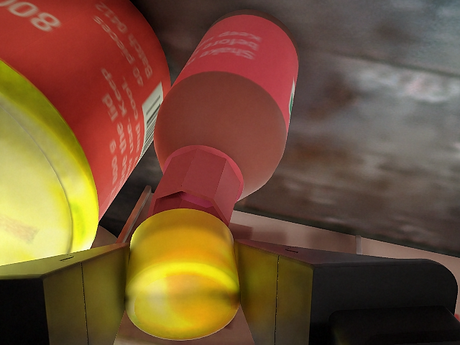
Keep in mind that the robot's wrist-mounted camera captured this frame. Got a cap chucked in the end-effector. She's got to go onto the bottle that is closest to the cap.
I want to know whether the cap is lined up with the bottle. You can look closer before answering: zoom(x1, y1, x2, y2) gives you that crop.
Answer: zoom(80, 115, 310, 345)
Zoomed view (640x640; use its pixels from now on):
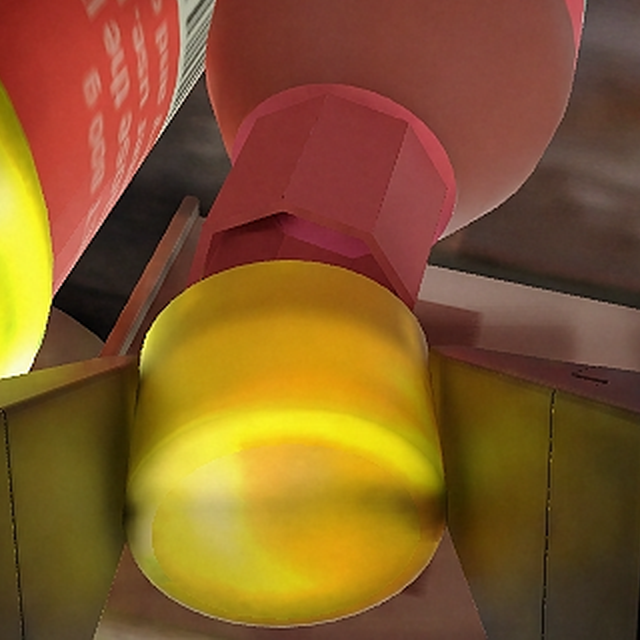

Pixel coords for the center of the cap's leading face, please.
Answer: [286, 358]

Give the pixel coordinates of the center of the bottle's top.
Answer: [298, 296]

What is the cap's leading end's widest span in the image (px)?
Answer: 276 px

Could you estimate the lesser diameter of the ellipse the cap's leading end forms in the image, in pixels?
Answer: 199 px

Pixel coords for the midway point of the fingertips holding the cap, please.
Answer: [299, 380]

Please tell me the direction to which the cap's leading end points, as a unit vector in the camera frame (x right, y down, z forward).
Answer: [-0.08, -0.58, 0.81]

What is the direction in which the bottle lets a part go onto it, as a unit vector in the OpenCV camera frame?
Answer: [0.18, -0.57, 0.80]

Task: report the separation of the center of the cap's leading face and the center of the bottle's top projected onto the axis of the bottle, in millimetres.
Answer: 5.2 mm

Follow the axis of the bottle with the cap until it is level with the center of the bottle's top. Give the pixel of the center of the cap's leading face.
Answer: [297, 329]

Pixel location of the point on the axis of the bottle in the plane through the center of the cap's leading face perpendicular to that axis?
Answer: [287, 325]

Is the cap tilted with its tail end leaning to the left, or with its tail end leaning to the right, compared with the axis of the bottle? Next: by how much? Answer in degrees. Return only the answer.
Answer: Right, 14°

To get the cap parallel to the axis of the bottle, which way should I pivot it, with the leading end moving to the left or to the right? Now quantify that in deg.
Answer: Right, 14°

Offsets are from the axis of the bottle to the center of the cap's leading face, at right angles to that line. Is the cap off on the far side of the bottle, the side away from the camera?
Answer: Yes

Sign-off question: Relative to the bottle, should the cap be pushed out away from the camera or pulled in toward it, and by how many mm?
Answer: In toward the camera, 5.3 mm
